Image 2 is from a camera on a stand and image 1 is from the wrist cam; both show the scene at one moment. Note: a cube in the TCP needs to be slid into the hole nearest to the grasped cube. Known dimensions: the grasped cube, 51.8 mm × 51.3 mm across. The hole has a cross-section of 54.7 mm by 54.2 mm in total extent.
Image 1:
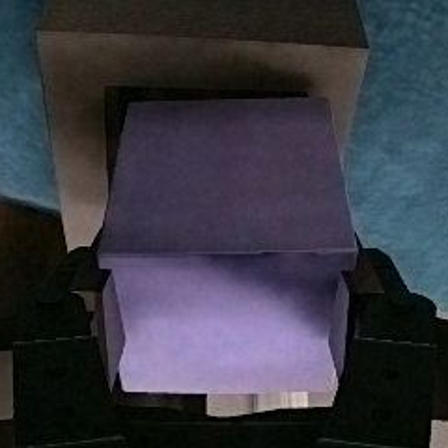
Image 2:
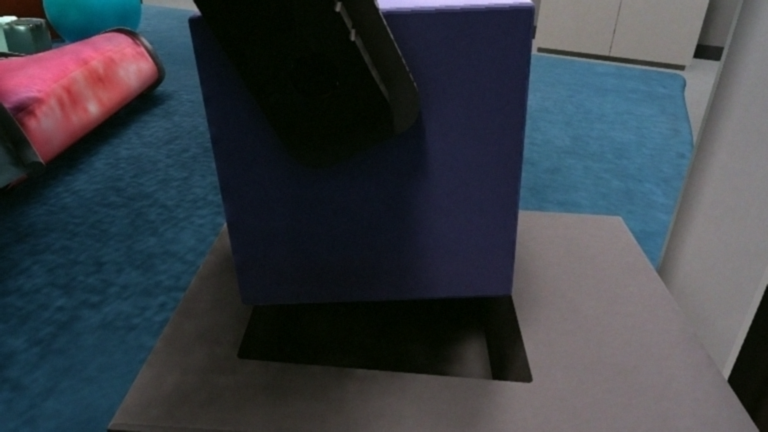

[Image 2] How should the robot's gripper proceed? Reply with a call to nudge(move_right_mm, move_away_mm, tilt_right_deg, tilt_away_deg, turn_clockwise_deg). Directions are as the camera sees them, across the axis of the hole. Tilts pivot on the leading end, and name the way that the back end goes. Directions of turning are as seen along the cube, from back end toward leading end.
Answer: nudge(3.7, -7.7, 5, 1, 4)
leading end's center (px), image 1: (227, 175)
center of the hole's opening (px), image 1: (199, 163)
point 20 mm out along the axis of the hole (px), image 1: (197, 216)
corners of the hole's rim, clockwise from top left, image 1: (98, 81), (308, 93), (283, 229), (110, 220)
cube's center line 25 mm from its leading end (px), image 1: (226, 242)
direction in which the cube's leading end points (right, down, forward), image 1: [-0.01, -0.59, 0.81]
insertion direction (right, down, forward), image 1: [-0.02, -0.65, 0.76]
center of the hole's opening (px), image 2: (385, 285)
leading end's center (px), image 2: (371, 234)
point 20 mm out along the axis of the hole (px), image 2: (390, 203)
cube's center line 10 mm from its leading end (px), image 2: (368, 194)
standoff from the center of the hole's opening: 8 mm
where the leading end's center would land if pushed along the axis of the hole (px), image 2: (369, 265)
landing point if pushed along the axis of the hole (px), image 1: (227, 154)
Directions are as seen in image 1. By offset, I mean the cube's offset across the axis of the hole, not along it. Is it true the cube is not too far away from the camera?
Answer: Yes
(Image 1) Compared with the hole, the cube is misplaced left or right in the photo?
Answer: Right
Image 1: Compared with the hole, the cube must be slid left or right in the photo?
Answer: Left
